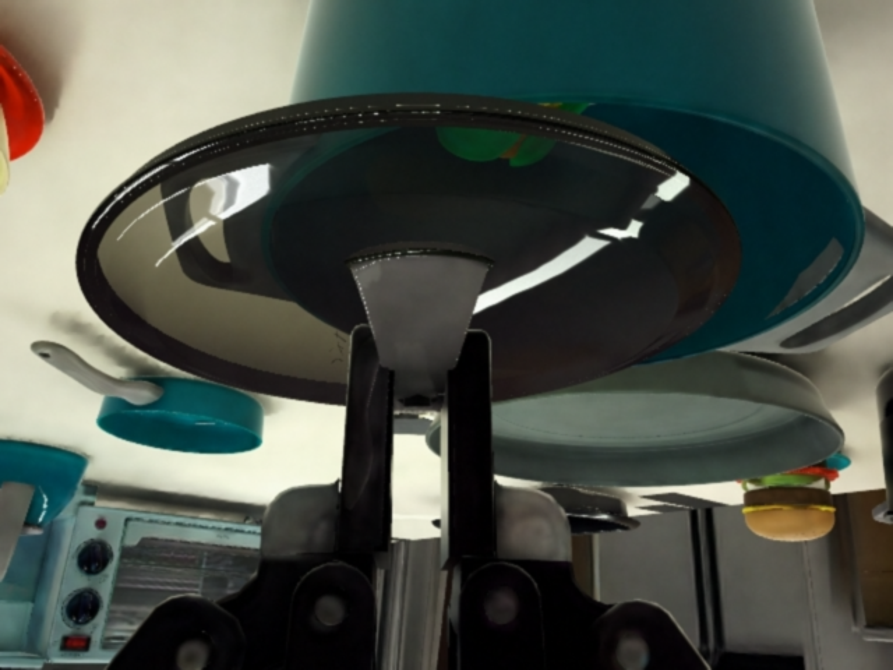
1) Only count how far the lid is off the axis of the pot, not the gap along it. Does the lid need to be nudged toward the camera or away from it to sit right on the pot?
Away from it
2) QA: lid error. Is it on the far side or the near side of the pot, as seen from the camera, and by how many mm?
Near side, 10.8 mm
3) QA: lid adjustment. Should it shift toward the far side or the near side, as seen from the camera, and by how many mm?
Far side, 10.8 mm
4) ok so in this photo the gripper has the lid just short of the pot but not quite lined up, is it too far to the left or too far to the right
too far to the left
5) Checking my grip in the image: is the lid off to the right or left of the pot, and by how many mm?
Left, 25.2 mm
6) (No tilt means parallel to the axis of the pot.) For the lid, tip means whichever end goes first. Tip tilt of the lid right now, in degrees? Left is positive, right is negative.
+4.9°
